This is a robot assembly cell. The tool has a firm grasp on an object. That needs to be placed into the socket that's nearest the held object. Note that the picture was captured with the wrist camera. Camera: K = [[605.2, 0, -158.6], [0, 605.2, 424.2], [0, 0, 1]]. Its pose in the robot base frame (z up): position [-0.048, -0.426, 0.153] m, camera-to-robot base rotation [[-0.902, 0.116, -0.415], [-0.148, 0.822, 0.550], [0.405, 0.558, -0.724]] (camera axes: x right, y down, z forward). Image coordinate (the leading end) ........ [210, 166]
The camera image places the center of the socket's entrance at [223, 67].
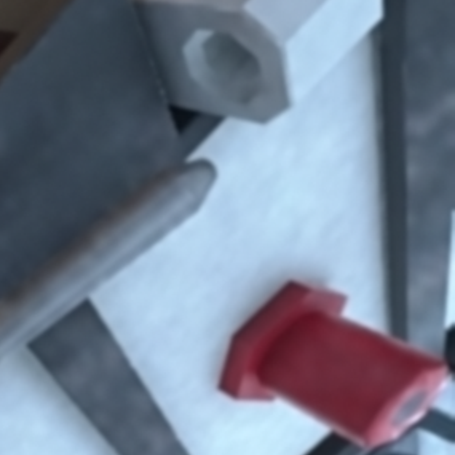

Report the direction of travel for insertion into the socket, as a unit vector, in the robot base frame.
[-0.61, -0.79, 0.01]
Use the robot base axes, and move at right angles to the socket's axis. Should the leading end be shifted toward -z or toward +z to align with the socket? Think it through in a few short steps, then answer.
Move to the right ≈ -6.6 mm, along [-0.53, 0.42, 0.74]
Move away from the viewer ≈ 5.3 mm, along [-0.59, 0.45, -0.67]
z: -6.6 × 0.74 + 5.3 × -0.67 = -8.4 mm
So: -z
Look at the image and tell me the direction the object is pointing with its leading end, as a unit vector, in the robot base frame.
[-0.62, -0.76, 0.17]
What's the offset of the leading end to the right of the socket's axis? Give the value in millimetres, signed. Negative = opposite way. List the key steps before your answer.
Leading end at [210, 166], socket at [223, 67]
Gap along the axis ≈ 10.9 mm
Pushed straight in, it lands at [293, 82]
Its miss has a component of 60.6 px to the right
Scale that way ≈ 9.2 px/mm
Offset = 60.6 / 9.2 = 6.6 mm
So: +6.6
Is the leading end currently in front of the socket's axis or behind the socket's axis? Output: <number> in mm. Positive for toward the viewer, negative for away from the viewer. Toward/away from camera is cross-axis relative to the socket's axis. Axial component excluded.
+5.3
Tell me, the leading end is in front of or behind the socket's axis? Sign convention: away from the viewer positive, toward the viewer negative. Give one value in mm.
-5.3
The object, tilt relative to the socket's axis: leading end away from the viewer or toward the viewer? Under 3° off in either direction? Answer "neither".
Toward
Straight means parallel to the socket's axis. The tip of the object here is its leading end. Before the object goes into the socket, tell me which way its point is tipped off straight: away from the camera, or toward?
Toward
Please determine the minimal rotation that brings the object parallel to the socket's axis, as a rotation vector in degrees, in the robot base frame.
[8, -6, 2]
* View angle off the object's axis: 70°
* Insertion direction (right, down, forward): [0.67, -0.72, -0.19]
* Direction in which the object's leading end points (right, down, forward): [0.75, -0.60, -0.29]
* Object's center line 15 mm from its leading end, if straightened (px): [106, 272]
